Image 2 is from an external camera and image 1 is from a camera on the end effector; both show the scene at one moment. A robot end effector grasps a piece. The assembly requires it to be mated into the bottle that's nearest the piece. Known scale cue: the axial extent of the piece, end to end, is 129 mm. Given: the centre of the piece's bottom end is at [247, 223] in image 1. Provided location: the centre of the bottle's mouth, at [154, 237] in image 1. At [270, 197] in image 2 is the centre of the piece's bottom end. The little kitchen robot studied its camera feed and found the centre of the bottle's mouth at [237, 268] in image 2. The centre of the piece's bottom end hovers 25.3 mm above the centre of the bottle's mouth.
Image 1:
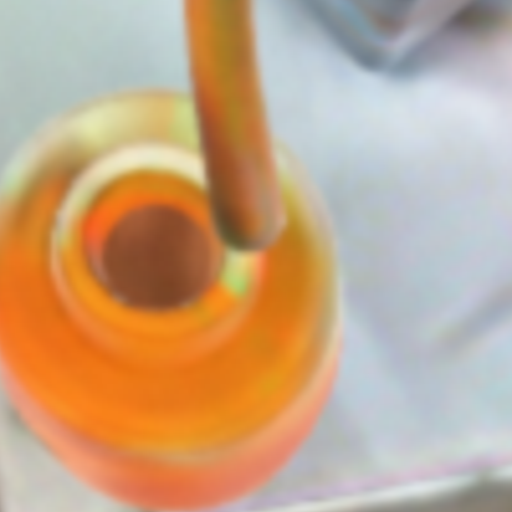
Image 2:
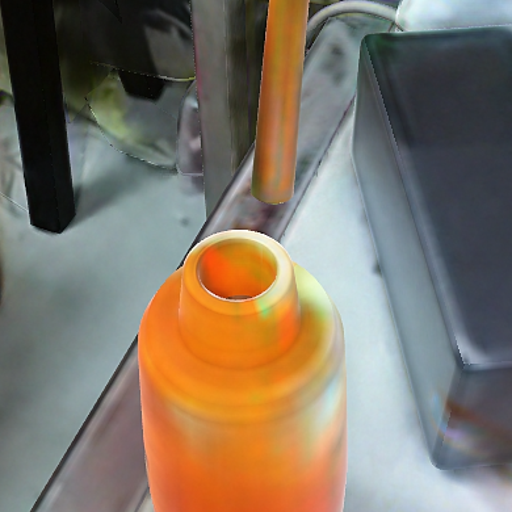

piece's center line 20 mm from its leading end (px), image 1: [252, 120]
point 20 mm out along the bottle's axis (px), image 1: [150, 202]
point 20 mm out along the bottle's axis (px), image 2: [234, 189]
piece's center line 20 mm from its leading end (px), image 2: [290, 83]
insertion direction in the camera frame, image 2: [0.03, 0.69, 0.72]
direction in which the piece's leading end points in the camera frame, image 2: [-0.13, 0.83, 0.54]
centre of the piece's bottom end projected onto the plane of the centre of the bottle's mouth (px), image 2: [271, 298]
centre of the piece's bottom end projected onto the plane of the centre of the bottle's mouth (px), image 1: [242, 264]

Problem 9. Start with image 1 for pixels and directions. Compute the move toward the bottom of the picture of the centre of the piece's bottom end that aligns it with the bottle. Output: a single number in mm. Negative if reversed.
-3

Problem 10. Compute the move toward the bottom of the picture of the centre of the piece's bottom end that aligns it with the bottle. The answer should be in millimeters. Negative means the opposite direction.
-3

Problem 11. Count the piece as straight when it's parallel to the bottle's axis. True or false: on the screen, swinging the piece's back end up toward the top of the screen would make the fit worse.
True

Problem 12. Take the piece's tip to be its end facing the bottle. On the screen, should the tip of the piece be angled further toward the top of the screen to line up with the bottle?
Yes

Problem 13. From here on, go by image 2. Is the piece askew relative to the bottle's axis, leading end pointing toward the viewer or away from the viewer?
toward
